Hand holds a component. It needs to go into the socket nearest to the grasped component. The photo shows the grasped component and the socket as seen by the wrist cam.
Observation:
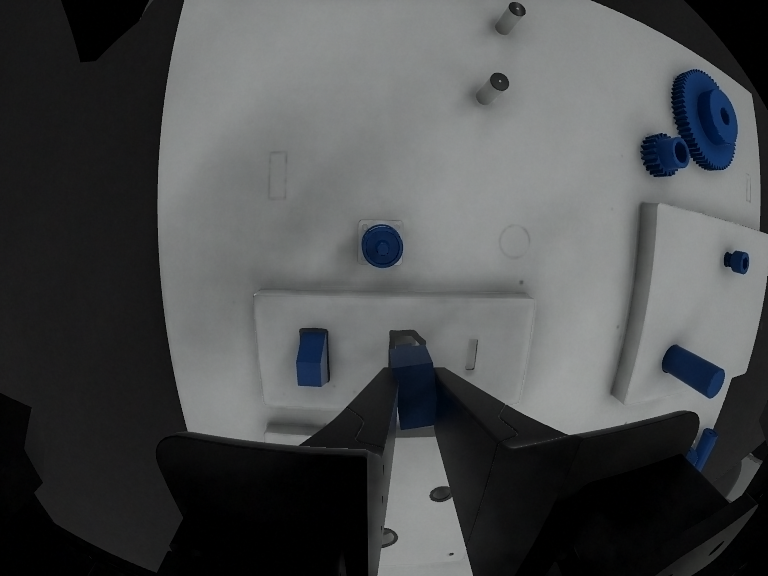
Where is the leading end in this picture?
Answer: x=408, y=364

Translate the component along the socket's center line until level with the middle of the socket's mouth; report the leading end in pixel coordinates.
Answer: x=404, y=351

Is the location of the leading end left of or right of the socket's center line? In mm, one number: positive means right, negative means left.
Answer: -0.1

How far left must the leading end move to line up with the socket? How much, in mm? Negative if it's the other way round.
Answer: -0.1

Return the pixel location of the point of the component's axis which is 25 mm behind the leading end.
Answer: x=415, y=395

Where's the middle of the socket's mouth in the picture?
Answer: x=406, y=357

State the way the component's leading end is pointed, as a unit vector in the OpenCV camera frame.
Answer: [-0.02, -0.15, 0.99]

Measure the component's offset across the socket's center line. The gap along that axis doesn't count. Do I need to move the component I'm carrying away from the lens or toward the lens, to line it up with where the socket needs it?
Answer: I need to move it away from the lens.

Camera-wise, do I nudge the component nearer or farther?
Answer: farther

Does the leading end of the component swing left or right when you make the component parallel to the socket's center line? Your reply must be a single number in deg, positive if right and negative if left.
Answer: 0
